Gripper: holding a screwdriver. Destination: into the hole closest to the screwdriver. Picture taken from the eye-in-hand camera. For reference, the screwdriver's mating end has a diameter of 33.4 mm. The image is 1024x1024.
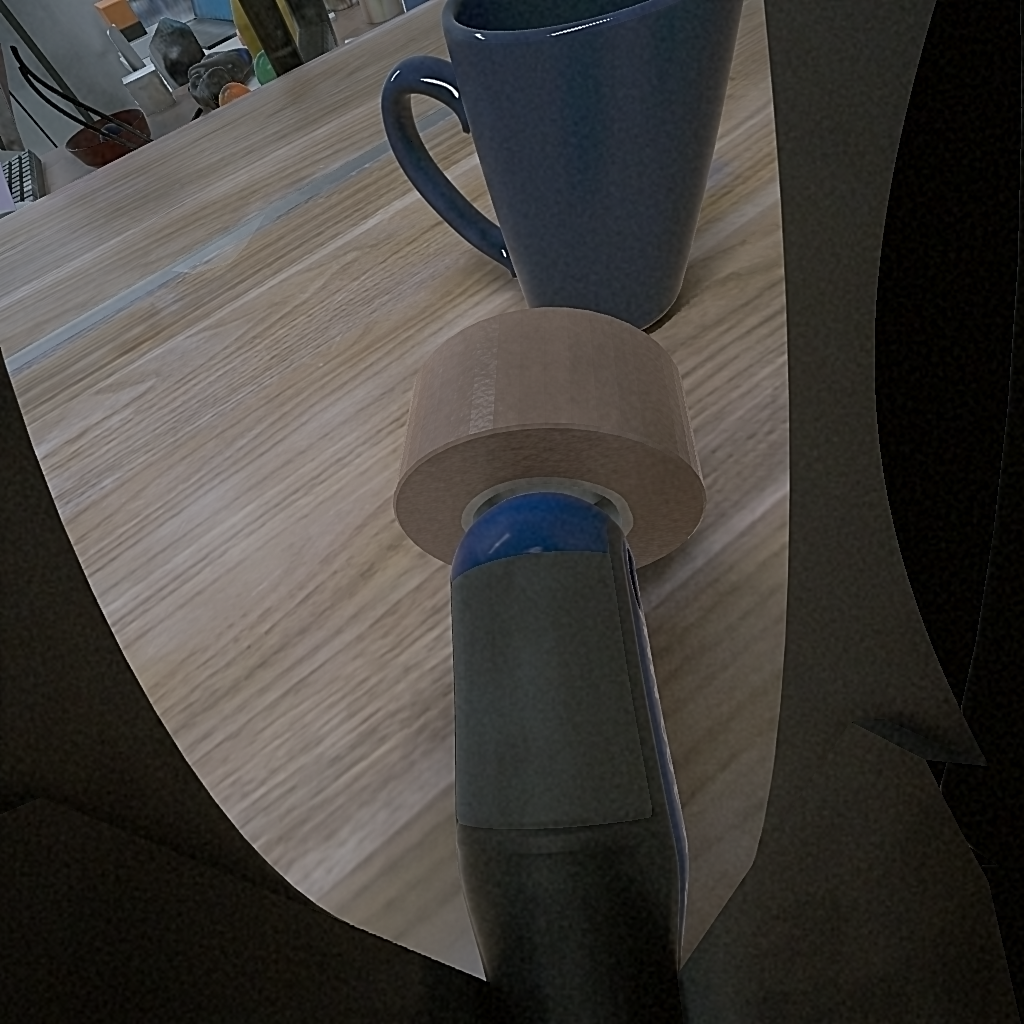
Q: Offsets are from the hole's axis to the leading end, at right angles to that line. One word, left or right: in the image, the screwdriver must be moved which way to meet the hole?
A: right
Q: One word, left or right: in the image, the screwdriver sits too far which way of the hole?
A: left
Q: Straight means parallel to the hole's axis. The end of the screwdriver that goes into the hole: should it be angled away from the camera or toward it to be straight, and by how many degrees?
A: Away from the camera, 5.9°
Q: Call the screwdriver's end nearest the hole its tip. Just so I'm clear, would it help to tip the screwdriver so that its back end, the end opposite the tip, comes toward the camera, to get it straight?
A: Yes
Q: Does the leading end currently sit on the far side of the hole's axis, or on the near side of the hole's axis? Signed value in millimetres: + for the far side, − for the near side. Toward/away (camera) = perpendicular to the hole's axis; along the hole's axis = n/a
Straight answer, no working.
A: -17.8
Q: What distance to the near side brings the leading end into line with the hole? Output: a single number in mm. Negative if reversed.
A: -17.8
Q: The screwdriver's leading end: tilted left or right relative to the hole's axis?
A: left
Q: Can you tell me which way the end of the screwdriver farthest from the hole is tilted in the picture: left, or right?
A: Right
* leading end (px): (534, 504)
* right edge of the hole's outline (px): (621, 525)
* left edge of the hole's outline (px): (472, 525)
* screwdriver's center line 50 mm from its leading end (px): (565, 793)
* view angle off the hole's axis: 60.9 degrees
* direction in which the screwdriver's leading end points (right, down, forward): [-0.07, -0.90, 0.42]
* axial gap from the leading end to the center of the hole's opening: 5.3 mm
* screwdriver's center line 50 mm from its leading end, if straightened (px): (533, 795)
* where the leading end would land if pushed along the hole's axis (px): (534, 482)
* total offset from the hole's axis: 18.0 mm
